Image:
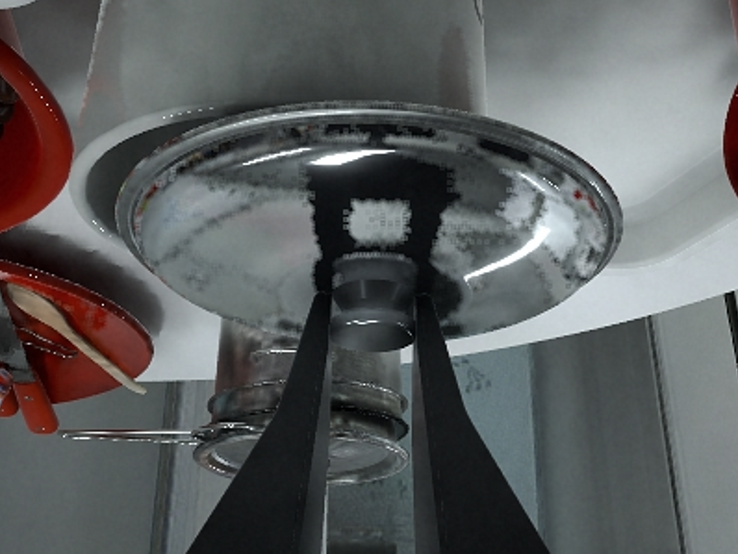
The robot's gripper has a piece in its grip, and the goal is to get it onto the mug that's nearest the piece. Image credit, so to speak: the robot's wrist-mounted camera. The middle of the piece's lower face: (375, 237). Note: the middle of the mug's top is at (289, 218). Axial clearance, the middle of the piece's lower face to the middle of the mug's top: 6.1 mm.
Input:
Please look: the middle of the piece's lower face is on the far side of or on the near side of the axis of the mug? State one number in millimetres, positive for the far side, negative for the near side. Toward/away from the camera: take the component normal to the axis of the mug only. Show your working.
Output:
Leading end at (375, 237), mug at (289, 218)
Gap along the axis ≈ 6.1 mm
Pushed straight on, it lands at (375, 209)
Its miss has a component of 10.9 px to the near side
Scale that way ≈ 2.25 px/mm
Offset = 10.9 / 2.25 = 4.8 mm
So: -4.8

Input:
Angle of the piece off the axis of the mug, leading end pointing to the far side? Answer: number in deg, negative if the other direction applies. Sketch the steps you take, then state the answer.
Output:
If it were straight, the piece would be seen about 65° from end-on
It's seen about 64° from end-on
Its back end leans 65 - 64 = 1° to the near side, so its leading end points to the far side
So: 1

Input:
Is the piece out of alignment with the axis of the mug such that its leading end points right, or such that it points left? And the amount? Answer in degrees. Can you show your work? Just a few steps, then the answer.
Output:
Leading end at (375, 237)
20 mm back along its center line: (372, 335)
If it were straight, that would be at (376, 336)
The difference has a component of 3.6 px left
At about 5.48 px/mm, that's 3.6 / 5.48 = 0.7 mm
Its back end leans asin(0.7 / 20) = 2° that way, so its leading end points right
So: Right, 2°

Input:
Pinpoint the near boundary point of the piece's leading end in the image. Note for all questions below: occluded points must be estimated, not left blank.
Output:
(392, 97)

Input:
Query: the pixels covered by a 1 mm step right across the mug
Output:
5.1

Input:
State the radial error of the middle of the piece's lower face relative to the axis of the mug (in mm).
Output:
17.4 mm
